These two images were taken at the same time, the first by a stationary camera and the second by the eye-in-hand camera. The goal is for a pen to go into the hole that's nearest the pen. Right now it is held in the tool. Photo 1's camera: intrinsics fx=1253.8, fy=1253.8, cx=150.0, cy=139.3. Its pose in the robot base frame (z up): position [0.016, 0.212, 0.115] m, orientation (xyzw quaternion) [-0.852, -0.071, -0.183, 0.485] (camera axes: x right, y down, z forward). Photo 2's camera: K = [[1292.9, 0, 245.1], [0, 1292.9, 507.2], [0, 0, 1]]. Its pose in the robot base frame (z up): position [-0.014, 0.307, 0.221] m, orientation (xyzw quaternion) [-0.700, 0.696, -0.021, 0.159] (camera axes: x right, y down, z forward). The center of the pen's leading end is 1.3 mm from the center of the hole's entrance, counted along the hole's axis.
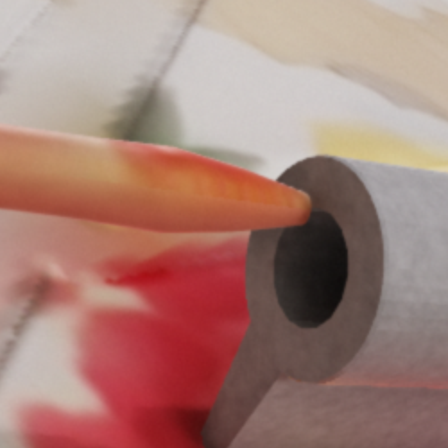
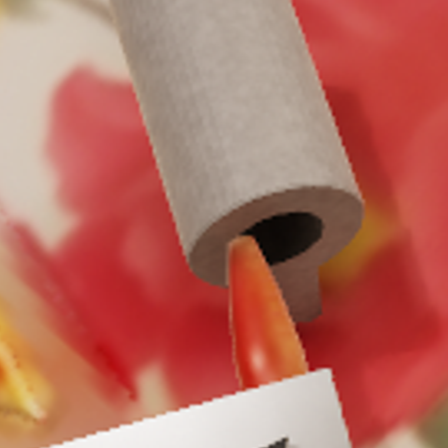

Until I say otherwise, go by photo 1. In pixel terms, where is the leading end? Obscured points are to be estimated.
(301, 208)
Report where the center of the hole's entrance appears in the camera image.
(309, 267)
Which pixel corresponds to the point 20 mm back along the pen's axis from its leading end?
(166, 189)
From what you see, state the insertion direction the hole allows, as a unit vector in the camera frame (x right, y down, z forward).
[0.86, 0.12, 0.50]
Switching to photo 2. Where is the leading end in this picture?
(241, 243)
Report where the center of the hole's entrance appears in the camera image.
(277, 240)
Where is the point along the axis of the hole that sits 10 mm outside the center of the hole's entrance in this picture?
(295, 294)
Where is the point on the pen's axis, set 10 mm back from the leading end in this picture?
(255, 300)
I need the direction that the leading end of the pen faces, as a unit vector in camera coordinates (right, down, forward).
[-0.22, -0.94, 0.27]
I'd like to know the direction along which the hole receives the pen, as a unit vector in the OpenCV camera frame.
[-0.28, -0.91, 0.30]
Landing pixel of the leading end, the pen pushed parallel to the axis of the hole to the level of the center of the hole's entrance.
(239, 236)
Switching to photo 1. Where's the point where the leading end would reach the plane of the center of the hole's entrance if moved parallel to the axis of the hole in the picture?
(309, 209)
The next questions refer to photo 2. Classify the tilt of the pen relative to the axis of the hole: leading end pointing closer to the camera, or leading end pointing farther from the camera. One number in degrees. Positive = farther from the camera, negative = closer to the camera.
-1.5
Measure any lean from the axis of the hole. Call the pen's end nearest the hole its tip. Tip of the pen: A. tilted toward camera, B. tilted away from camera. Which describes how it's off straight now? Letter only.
A
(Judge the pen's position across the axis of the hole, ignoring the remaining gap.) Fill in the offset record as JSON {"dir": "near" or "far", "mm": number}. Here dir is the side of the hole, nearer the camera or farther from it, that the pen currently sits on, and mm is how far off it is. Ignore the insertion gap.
{"dir": "near", "mm": 5.2}
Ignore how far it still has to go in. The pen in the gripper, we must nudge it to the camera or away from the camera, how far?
Away from the camera, 5.2 mm.
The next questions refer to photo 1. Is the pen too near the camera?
No
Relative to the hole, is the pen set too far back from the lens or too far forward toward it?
Too far back from the lens, 1.1 mm.
